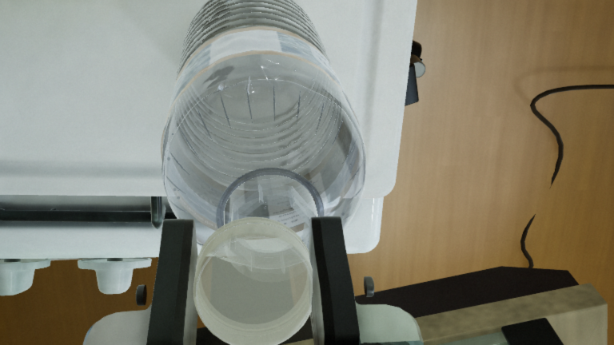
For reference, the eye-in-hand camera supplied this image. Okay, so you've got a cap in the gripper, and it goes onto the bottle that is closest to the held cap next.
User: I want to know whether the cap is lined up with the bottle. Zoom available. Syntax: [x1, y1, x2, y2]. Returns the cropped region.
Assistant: [180, 125, 400, 345]
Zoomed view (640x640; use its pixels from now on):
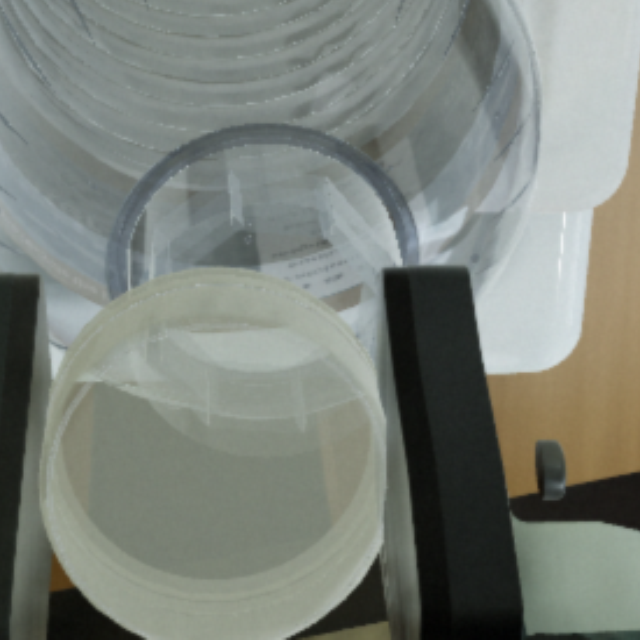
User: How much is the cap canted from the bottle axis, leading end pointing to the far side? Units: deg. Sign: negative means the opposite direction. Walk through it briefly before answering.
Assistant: Leading end at (216, 433)
10 mm back along its center line: (218, 474)
If it were straight, that would be at (220, 502)
The difference has a component of 26.1 px to the near side
At about 11.2 px/mm, that's 26.1 / 11.2 = 2.3 mm
Its tail end leans asin(2.3 / 10) = 13° that way, so its leading end points to the far side
=> 13
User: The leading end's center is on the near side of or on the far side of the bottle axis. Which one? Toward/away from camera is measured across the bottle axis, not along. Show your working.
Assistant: Leading end at (216, 433), bottle at (270, 327)
Gap along the axis ≈ 13.2 mm
Pushed straight on, it lands at (212, 352)
Its miss has a component of 20.1 px to the far side
Scale that way ≈ 10.21 px/mm
Offset = 20.1 / 10.21 = 2.0 mm
=> Far side
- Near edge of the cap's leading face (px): (202, 266)
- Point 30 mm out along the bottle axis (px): (293, 525)
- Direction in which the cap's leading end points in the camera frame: [-0.08, -0.17, 0.98]
